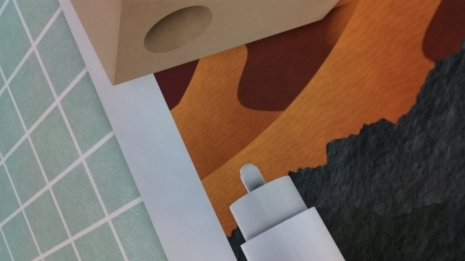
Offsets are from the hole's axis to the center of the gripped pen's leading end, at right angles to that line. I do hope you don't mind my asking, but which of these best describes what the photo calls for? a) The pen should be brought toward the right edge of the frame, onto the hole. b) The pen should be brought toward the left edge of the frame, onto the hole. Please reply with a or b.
a
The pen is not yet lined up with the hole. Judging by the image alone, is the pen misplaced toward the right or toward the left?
Toward the left
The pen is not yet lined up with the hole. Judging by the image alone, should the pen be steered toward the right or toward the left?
Toward the right
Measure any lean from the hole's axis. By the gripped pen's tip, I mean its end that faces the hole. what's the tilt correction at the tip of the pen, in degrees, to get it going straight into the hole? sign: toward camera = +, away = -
+9°
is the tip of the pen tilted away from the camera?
yes
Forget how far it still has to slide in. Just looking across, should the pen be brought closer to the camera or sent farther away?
farther away
